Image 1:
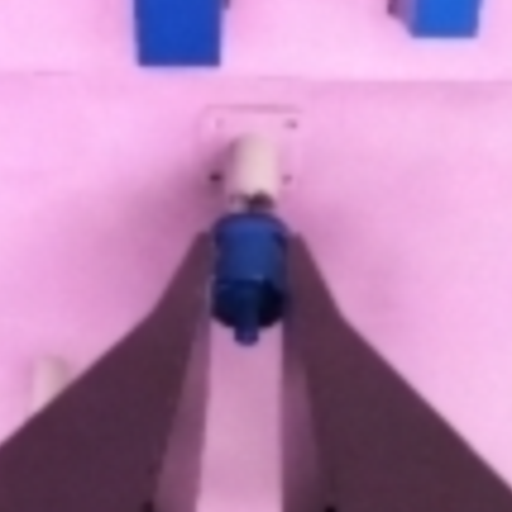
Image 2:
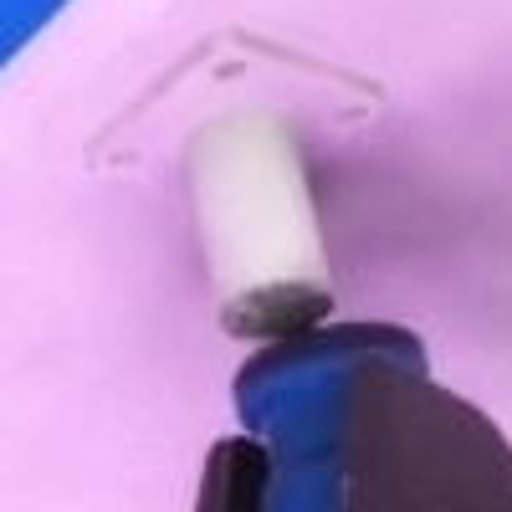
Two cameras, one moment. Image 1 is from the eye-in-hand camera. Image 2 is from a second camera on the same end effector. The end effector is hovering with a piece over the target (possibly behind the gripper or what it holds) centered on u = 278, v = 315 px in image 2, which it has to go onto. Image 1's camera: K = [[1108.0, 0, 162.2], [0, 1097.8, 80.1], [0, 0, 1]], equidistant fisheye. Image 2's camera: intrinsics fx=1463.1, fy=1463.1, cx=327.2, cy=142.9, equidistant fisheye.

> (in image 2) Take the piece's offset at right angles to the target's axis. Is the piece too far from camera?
Yes

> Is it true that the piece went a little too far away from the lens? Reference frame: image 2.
Yes

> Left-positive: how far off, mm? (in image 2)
-3 mm

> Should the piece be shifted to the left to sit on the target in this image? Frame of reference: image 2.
Yes

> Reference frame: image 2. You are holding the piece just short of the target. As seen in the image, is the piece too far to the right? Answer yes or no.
Yes
